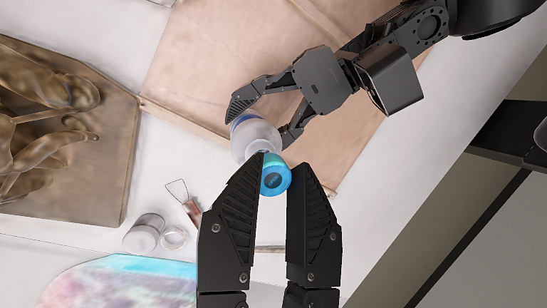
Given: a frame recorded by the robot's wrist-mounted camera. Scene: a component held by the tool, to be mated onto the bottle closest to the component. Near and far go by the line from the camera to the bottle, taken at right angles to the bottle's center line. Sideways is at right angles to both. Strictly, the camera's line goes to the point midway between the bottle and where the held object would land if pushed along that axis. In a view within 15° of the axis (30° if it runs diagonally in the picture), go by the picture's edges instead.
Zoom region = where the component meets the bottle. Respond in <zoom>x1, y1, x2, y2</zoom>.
<zoom>220, 120, 320, 220</zoom>
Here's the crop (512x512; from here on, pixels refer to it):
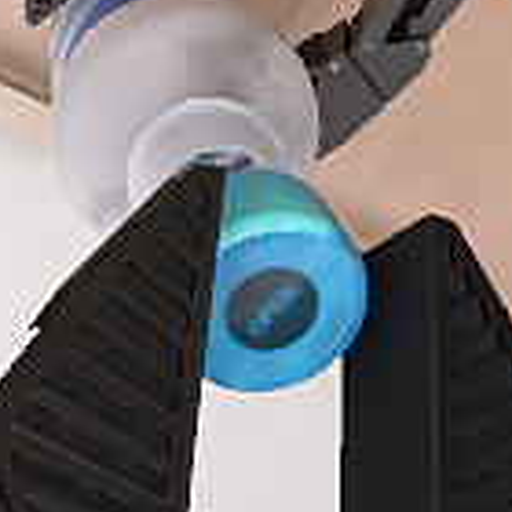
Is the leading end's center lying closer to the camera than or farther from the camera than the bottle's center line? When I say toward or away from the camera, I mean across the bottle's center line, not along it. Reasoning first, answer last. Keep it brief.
Leading end at (246, 256), bottle at (221, 203)
Gap along the axis ≈ 30.2 mm
Pushed straight on, it lands at (215, 192)
Its miss has a component of 12.6 px closer to the camera
Scale that way ≈ 4.82 px/mm
Offset = 12.6 / 4.82 = 2.6 mm
Answer: Closer
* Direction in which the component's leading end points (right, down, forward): [-0.25, -0.38, 0.89]
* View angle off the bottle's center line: 23°
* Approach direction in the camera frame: [-0.22, -0.32, 0.92]
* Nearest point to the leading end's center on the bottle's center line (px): (253, 269)
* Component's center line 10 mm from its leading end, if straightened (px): (259, 283)
